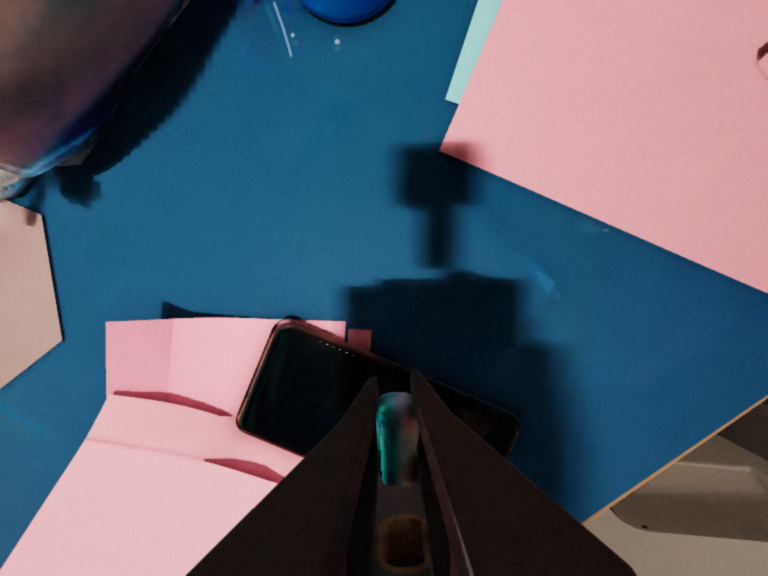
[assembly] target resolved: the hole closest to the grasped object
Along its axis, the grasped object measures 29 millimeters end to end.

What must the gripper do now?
Tilt the grasped object's tail end 3 degrees left, pivoting on its leading end. Move the grasped object 0.5 mm left and 3.7 mm to the near side. Then guide it straight in.
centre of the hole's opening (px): (404, 540)
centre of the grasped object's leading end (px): (399, 474)
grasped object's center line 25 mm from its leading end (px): (397, 407)
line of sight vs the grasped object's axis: 49 degrees
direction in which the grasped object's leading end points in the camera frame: [0.04, 0.99, 0.10]
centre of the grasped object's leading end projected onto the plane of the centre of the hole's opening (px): (404, 530)
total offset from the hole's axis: 3.7 mm
